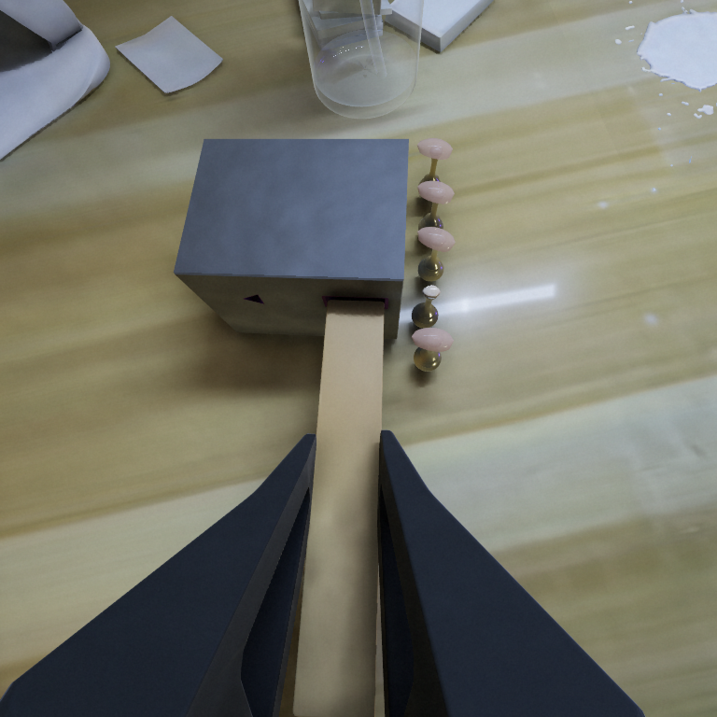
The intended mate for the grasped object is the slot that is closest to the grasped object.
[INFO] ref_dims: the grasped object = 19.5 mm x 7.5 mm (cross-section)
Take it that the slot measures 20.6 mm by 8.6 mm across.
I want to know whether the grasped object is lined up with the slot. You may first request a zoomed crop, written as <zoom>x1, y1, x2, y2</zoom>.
<zoom>240, 210, 540, 510</zoom>
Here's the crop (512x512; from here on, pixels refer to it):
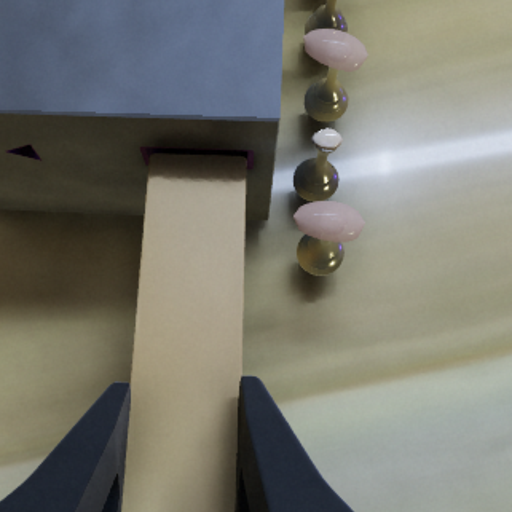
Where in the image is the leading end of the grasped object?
[198, 162]
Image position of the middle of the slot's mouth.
[197, 158]
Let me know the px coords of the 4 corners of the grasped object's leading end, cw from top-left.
[149, 152], [246, 154], [245, 172], [152, 170]
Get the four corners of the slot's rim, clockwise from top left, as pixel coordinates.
[145, 147], [247, 150], [247, 168], [151, 165]
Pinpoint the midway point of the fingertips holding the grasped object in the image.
[184, 404]
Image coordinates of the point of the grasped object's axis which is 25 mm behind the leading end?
[192, 278]
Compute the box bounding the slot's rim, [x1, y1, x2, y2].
[145, 147, 247, 168]
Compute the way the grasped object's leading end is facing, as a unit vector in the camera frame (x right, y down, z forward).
[0.04, -0.93, 0.36]
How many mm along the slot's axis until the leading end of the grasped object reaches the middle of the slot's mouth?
1 mm
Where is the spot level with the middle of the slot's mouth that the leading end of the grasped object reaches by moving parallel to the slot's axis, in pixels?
[198, 157]
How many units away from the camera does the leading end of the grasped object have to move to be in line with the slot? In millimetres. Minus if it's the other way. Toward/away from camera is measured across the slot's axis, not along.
0
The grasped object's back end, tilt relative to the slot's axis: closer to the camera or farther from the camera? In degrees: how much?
5.0 degrees closer
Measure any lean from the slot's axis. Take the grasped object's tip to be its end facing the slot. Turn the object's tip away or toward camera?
toward
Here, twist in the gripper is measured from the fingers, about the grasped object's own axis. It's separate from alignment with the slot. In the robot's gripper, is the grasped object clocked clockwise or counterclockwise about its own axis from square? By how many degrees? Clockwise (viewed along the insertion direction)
1.7 degrees counterclockwise
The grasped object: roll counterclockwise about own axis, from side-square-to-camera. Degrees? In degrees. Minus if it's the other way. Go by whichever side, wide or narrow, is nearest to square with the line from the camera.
3.1
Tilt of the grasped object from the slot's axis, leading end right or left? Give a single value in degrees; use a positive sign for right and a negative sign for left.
-1.1
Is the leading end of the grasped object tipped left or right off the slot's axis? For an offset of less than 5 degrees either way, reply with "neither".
neither
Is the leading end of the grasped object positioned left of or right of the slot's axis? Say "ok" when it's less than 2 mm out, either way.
ok
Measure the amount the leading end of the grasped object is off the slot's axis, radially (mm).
0
